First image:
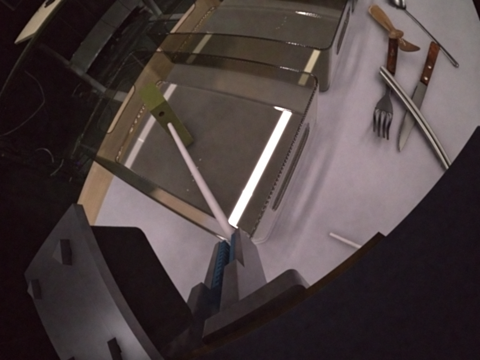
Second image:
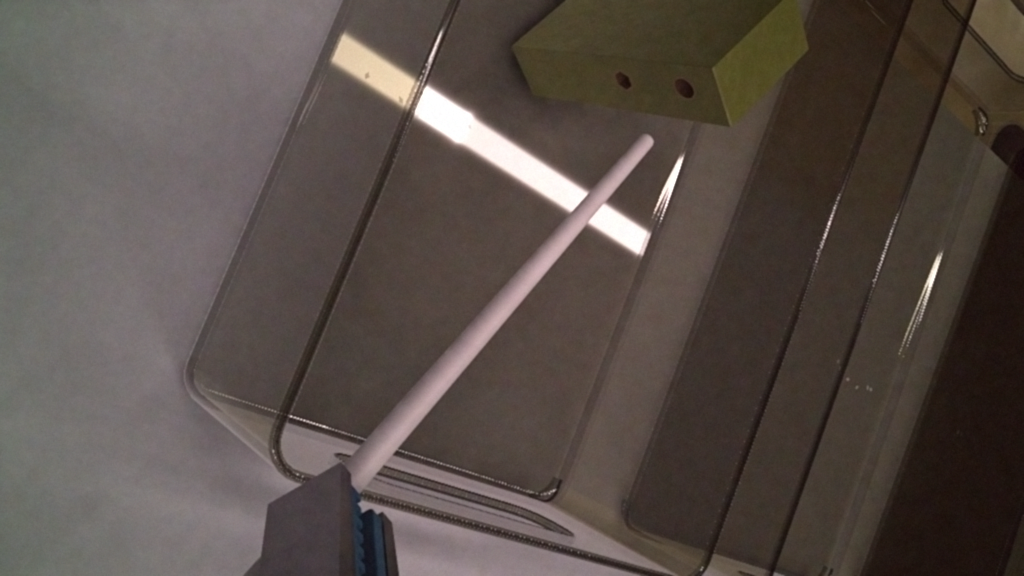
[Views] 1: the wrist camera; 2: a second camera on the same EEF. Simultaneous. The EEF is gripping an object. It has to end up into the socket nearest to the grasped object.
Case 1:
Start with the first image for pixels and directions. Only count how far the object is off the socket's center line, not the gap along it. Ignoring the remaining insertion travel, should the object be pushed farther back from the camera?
Yes.
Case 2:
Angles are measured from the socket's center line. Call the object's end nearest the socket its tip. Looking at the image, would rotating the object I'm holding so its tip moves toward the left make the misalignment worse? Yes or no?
No
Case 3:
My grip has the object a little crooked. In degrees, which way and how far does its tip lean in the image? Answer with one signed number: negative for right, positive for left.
-3°
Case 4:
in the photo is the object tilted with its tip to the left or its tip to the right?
right
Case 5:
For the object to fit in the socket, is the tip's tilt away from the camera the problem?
Yes
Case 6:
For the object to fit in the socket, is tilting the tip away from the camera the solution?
No
